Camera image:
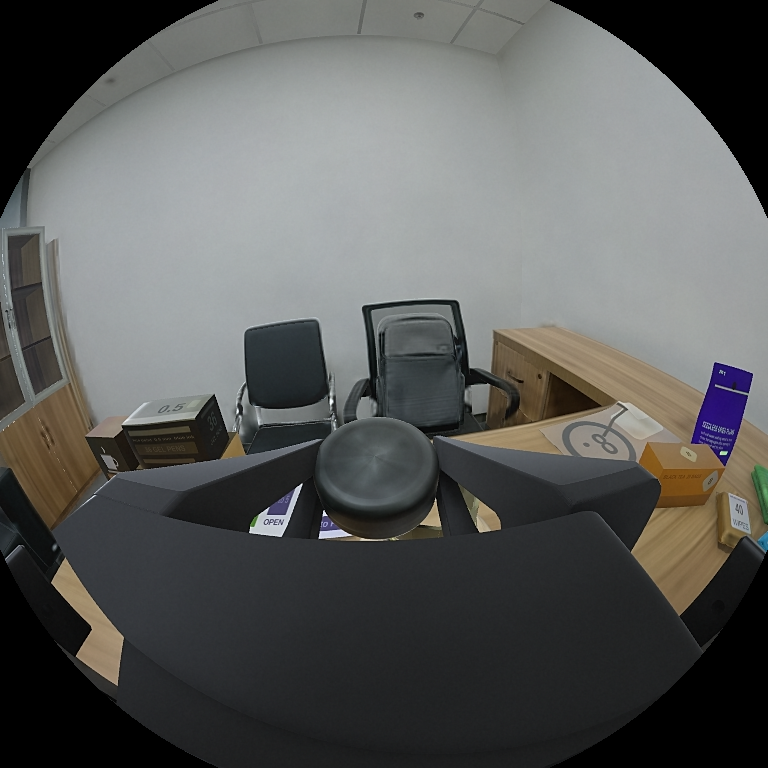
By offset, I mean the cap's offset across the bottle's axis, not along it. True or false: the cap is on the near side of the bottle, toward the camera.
True
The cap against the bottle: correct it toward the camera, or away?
away
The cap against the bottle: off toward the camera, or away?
toward the camera
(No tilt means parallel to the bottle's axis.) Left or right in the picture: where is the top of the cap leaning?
Right
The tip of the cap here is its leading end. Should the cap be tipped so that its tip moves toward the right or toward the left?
Its tip should move toward the right.
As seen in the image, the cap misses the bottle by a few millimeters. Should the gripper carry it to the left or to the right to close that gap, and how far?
To the right, 20.4 mm
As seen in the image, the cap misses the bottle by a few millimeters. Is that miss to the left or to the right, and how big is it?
To the left, 20.4 mm
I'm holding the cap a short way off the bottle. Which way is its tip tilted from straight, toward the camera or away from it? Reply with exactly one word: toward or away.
away
